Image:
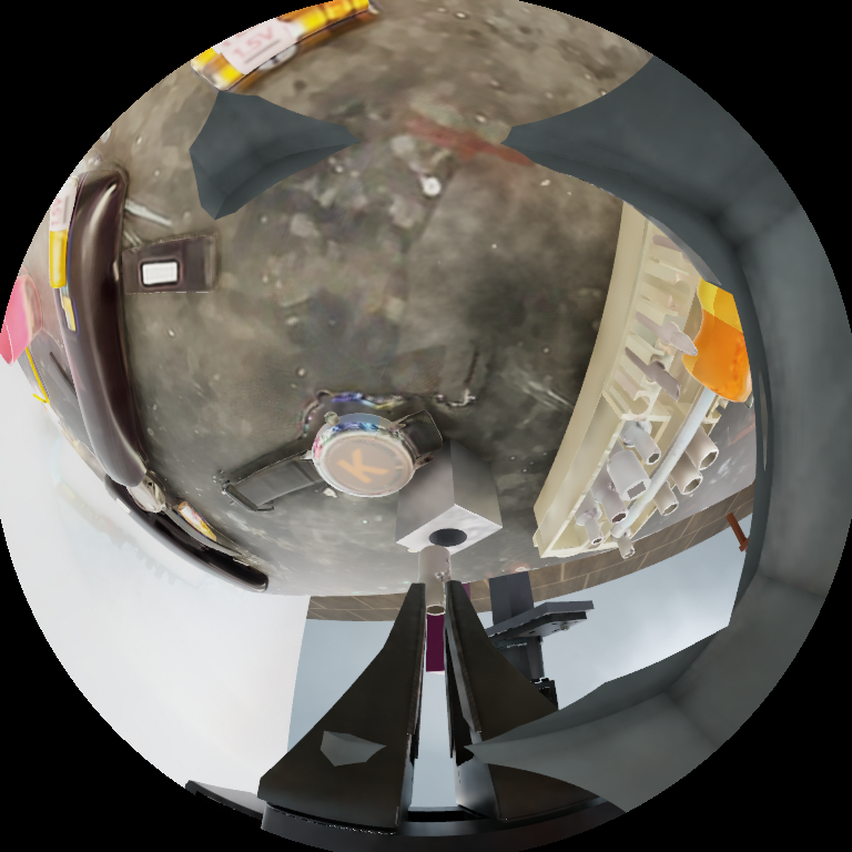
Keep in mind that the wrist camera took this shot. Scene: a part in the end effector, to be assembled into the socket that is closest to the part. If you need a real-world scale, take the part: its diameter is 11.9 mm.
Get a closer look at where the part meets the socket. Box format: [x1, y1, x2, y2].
[350, 500, 480, 630]
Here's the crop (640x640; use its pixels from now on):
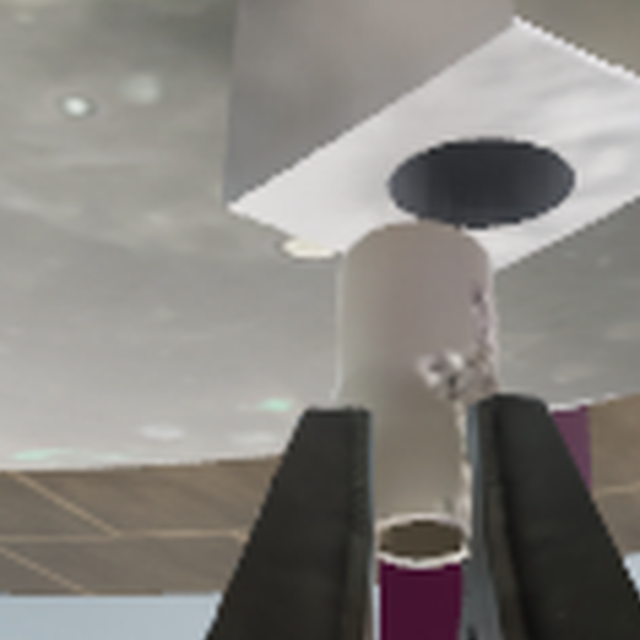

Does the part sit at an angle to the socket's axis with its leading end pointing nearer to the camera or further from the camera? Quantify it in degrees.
further, 13°

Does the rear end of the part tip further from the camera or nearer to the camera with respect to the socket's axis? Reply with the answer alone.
nearer

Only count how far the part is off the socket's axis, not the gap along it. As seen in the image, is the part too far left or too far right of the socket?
Too far left

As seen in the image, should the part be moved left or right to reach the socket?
Right

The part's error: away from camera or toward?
Away from the camera.

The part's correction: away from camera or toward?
Toward the camera.

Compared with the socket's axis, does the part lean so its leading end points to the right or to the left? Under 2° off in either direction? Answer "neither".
neither
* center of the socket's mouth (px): (481, 186)
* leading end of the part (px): (415, 265)
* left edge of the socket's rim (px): (387, 189)
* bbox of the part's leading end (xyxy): [339, 216, 492, 311]
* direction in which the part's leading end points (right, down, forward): [0.01, -0.44, 0.90]
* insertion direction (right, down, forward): [0.01, -0.63, 0.78]
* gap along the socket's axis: 5 mm
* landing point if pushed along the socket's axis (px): (415, 206)
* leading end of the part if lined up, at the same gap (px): (483, 246)
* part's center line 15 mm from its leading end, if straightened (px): (417, 442)
